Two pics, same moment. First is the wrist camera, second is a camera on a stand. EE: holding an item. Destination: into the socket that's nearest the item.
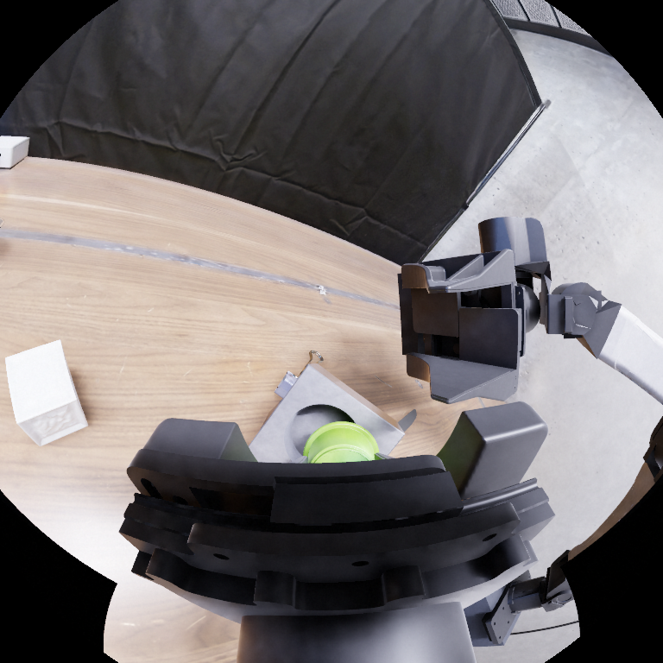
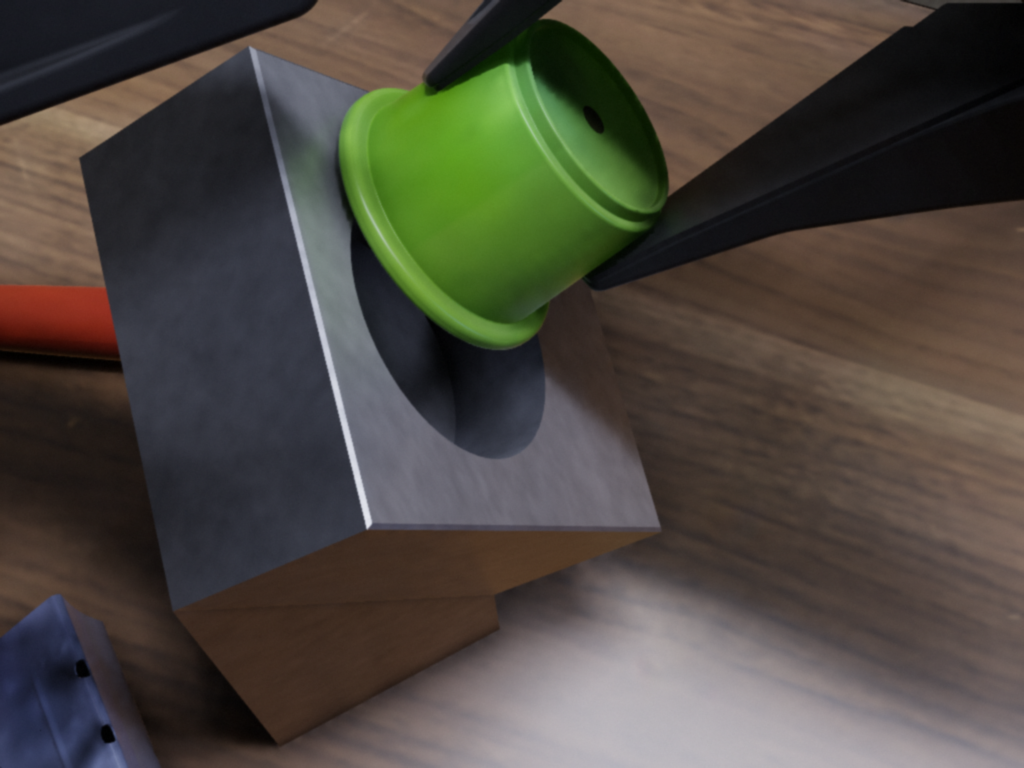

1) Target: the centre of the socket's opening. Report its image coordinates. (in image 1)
x=321, y=441
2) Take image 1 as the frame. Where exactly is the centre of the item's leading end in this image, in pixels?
x=341, y=457
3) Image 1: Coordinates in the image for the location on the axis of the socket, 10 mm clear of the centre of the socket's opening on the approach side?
x=319, y=446
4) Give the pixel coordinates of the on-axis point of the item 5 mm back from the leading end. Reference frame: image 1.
x=341, y=459
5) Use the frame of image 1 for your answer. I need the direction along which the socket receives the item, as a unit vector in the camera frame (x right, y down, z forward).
[0.09, 0.11, 0.99]
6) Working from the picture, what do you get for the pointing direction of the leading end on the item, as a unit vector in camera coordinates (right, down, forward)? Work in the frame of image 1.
[0.00, 0.10, 1.00]
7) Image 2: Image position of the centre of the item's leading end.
x=443, y=221
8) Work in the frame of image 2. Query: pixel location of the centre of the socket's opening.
x=454, y=315
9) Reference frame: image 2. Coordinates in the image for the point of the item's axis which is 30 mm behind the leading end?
x=575, y=132
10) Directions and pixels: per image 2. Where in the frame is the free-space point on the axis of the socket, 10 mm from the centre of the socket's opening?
x=500, y=292
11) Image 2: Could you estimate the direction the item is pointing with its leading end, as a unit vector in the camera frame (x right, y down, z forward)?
[-0.74, 0.43, 0.51]
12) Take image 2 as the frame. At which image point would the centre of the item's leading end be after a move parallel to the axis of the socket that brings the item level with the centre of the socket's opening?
x=430, y=228
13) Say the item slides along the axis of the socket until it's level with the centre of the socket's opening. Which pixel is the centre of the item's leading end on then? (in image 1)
x=341, y=455
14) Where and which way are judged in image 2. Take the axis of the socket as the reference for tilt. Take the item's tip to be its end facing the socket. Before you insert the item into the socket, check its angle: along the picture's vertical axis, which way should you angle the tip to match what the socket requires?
Up
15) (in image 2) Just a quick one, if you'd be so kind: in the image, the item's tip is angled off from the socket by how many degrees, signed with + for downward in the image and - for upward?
+5°
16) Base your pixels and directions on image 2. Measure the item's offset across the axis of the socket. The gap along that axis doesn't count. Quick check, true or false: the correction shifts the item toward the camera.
True
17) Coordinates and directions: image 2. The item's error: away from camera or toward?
Away from the camera.
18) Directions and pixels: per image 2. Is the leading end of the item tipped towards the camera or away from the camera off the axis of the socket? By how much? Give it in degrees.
away, 1°
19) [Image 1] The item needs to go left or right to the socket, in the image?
Left
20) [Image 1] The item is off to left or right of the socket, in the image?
Right
